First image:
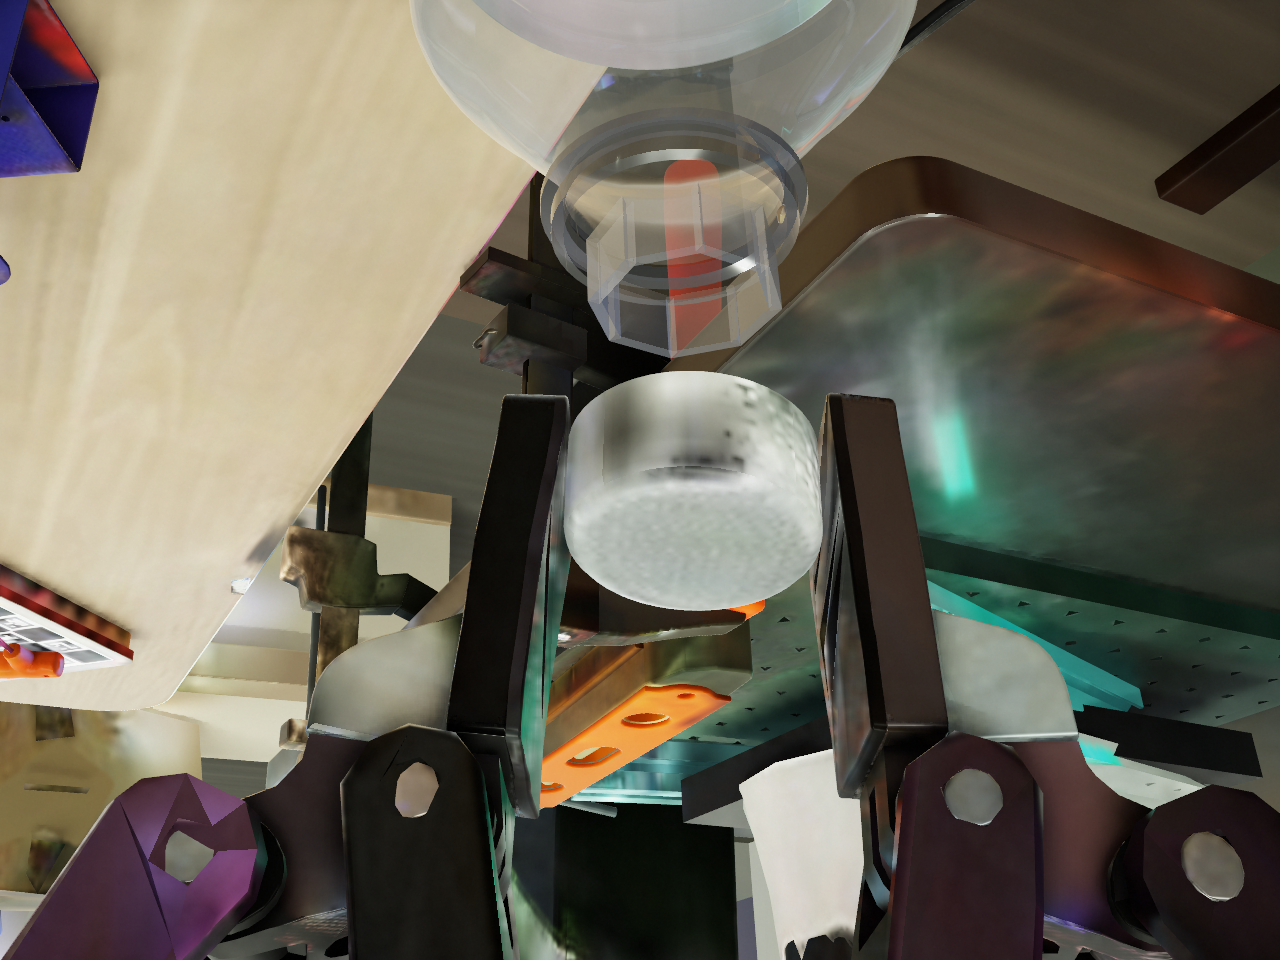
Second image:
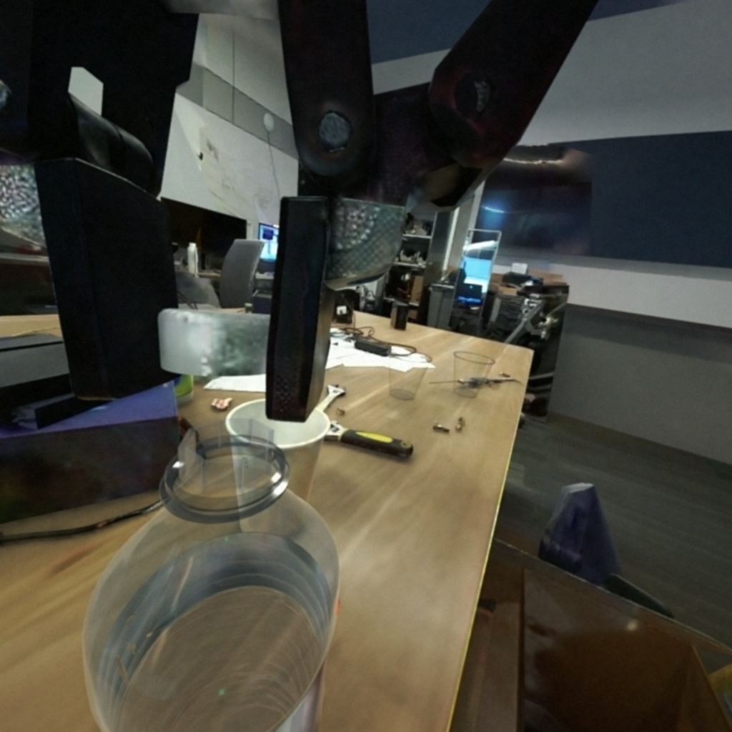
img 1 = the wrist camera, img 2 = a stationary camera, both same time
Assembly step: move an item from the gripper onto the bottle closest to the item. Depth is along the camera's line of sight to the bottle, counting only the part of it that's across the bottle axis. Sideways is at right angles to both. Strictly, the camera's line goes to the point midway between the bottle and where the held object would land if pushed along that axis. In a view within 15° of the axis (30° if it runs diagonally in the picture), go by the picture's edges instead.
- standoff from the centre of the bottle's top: 18 mm
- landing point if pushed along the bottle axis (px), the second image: x=228, y=437
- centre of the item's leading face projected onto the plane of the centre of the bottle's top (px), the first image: x=683, y=305
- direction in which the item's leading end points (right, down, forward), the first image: [0.03, -0.82, 0.58]
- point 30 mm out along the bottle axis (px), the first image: x=702, y=556
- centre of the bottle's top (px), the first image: x=685, y=304

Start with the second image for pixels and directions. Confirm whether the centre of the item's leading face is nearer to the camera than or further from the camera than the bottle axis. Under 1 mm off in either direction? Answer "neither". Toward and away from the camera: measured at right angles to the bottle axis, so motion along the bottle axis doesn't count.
neither
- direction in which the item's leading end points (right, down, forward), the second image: [-0.07, 0.99, 0.15]
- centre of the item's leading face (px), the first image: x=692, y=453
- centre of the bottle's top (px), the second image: x=230, y=437

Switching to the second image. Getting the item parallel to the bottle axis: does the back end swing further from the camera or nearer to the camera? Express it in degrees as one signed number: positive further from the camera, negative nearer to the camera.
-9
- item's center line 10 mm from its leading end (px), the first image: x=691, y=535
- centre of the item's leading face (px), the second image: x=230, y=364
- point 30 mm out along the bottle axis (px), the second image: x=232, y=312
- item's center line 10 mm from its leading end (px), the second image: x=230, y=319
